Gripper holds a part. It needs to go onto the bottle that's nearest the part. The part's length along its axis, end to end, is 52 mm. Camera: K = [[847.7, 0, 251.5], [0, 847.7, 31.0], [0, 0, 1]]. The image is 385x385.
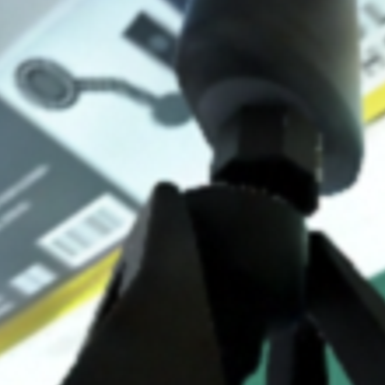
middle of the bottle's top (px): (264, 194)
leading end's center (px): (232, 223)
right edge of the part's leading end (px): (307, 232)
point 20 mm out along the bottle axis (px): (255, 283)
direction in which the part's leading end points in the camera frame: [0.10, -0.75, 0.65]
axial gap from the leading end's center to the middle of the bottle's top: 8.4 mm
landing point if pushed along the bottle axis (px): (237, 187)
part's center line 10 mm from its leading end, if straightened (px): (226, 269)
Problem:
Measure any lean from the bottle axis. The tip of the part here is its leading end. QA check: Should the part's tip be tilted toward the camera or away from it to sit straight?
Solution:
The tip should be tilted 14.3° away from the camera.
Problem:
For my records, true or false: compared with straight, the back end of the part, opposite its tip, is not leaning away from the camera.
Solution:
False
